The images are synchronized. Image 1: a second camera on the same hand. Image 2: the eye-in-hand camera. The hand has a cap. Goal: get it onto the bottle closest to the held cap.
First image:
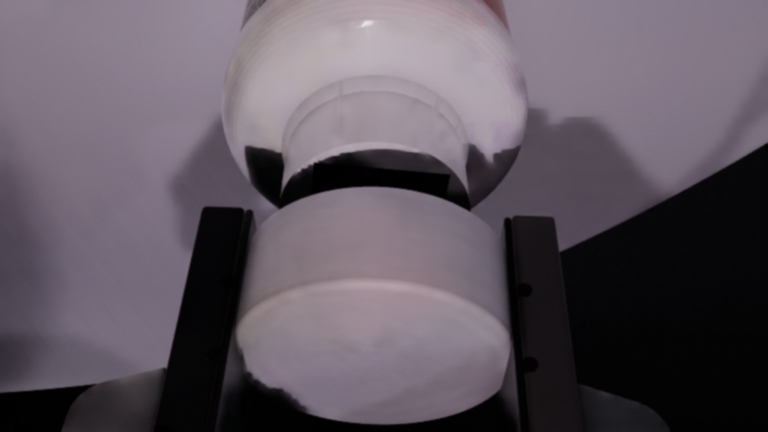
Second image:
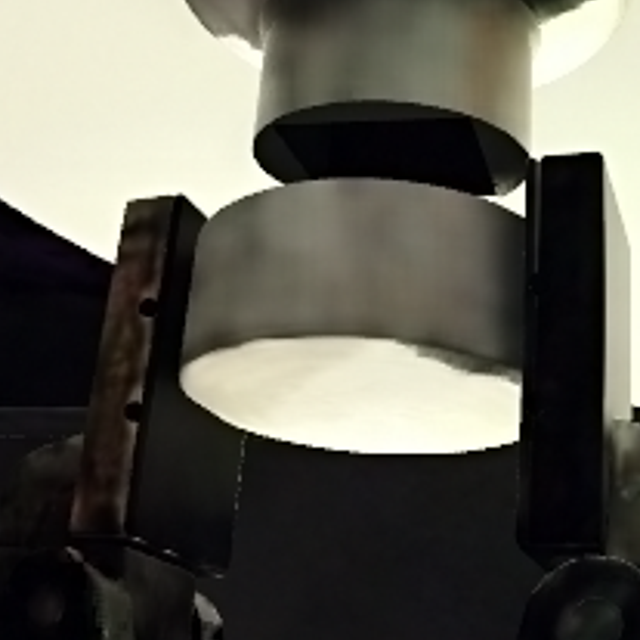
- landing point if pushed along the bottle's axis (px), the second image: (387, 162)
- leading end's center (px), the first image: (377, 273)
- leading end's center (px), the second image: (379, 267)
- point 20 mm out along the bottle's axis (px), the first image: (374, 314)
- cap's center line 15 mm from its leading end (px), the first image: (373, 362)
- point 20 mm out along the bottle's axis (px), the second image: (378, 339)
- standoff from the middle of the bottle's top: 12.1 mm
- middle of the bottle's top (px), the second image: (391, 162)
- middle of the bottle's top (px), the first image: (374, 216)

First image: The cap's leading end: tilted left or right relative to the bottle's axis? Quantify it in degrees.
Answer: right, 2°

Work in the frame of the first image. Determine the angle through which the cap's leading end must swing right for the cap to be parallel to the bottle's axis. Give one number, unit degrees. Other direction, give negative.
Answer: -2

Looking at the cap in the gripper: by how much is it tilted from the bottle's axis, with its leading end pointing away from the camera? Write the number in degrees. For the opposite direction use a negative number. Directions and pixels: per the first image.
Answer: -6

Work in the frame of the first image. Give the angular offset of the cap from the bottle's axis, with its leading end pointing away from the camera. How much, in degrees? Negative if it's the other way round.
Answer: -6
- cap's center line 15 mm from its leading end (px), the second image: (369, 402)
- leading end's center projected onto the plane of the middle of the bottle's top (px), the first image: (377, 217)

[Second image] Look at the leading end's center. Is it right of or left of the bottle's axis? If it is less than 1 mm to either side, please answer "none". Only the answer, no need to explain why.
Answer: none

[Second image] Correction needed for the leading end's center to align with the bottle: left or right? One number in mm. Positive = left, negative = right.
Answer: -0.4
